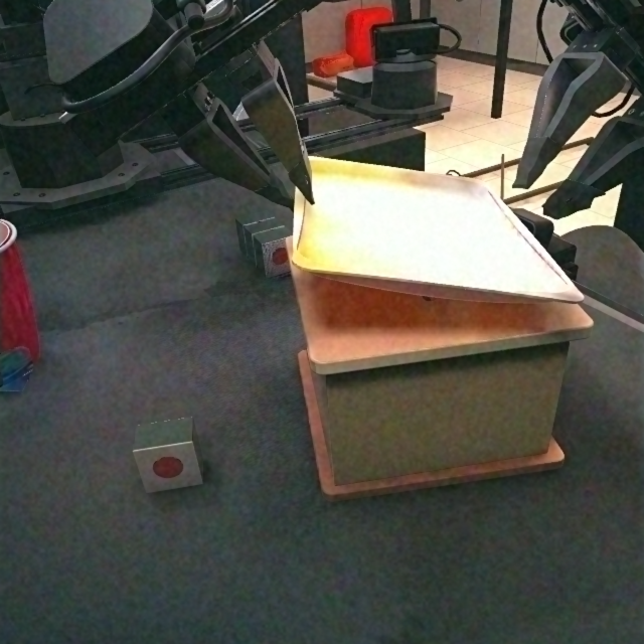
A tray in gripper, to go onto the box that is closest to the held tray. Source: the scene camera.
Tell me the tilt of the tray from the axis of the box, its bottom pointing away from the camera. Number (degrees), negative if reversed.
-7
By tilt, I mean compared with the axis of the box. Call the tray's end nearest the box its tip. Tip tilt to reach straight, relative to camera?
7° away from the camera.
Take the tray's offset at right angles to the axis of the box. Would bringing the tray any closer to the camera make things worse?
No
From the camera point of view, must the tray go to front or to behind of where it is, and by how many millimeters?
To front, 19 mm
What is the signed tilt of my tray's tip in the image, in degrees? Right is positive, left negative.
-11°
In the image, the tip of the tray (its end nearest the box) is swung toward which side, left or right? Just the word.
left
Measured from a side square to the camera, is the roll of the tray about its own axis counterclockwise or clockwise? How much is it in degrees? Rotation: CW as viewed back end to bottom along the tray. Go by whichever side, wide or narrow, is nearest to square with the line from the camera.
Counterclockwise, 12°
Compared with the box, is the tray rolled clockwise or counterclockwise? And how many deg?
Clockwise, 7°
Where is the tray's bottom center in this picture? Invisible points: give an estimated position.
(407, 229)
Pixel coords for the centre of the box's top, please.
(418, 273)
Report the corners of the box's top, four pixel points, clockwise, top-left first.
(283, 235), (492, 210), (599, 325), (310, 364)
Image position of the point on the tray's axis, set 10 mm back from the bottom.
(410, 214)
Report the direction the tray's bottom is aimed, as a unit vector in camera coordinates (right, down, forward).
[-0.14, 0.87, 0.48]
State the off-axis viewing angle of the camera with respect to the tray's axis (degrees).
71°
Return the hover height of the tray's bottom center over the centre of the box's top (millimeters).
20 mm
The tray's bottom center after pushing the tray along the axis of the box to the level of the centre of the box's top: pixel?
(406, 258)
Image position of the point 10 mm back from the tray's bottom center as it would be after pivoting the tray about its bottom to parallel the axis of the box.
(407, 214)
